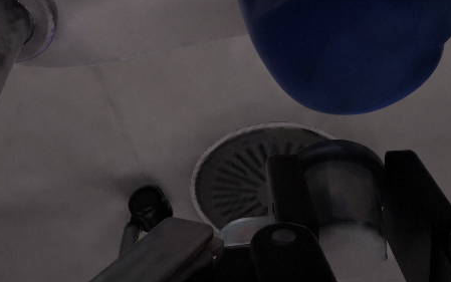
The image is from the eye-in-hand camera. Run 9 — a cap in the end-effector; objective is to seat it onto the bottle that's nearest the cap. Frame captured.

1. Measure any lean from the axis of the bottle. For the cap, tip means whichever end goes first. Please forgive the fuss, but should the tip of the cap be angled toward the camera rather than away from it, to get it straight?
Yes

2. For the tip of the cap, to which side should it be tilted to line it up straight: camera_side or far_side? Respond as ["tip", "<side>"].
["tip", "camera_side"]

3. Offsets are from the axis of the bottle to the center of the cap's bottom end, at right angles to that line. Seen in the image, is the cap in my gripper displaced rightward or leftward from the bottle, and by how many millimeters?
Leftward, 9.9 mm

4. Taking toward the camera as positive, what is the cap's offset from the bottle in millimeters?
-13.5 mm

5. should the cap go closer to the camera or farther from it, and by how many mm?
closer to the camera, 13.5 mm

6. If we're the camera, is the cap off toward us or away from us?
away from us
